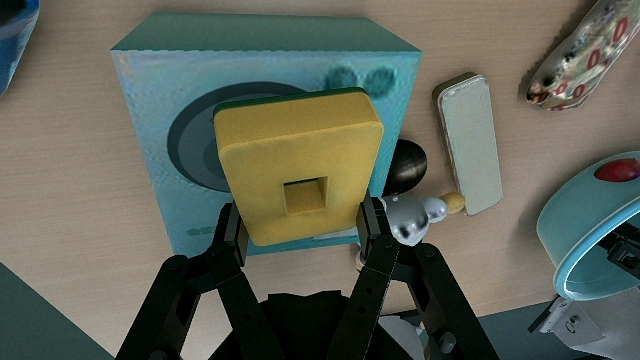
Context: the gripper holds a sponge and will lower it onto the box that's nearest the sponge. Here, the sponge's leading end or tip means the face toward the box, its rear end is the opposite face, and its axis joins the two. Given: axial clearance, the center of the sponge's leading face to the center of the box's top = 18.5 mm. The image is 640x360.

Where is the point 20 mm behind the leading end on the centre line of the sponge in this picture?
(303, 194)

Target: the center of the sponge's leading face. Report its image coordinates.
(296, 163)

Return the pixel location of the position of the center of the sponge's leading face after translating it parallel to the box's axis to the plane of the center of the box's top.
(292, 145)

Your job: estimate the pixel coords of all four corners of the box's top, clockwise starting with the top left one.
(100, 47), (421, 50), (373, 240), (177, 265)

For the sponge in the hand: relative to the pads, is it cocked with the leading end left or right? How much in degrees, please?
Left, 9°

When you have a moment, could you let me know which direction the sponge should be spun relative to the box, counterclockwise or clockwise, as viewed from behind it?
Clockwise

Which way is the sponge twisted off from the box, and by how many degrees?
Counterclockwise, 6°

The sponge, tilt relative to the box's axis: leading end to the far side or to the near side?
Near side

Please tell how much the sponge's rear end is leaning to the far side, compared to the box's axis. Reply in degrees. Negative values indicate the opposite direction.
19

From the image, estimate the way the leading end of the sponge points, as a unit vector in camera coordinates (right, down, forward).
[-0.22, -0.83, 0.52]

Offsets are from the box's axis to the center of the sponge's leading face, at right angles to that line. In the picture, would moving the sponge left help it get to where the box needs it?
Yes

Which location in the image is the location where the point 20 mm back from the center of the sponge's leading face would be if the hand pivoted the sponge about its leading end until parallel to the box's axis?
(302, 185)

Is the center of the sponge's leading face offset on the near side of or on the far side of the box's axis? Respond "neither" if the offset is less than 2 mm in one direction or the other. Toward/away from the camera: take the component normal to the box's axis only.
Near side

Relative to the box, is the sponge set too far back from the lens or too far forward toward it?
Too far forward toward the lens, 19.3 mm.

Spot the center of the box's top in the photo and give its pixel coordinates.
(280, 174)

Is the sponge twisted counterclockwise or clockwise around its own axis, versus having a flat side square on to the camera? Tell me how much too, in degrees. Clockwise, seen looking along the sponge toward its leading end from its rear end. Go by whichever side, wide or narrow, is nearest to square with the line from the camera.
Clockwise, 5°
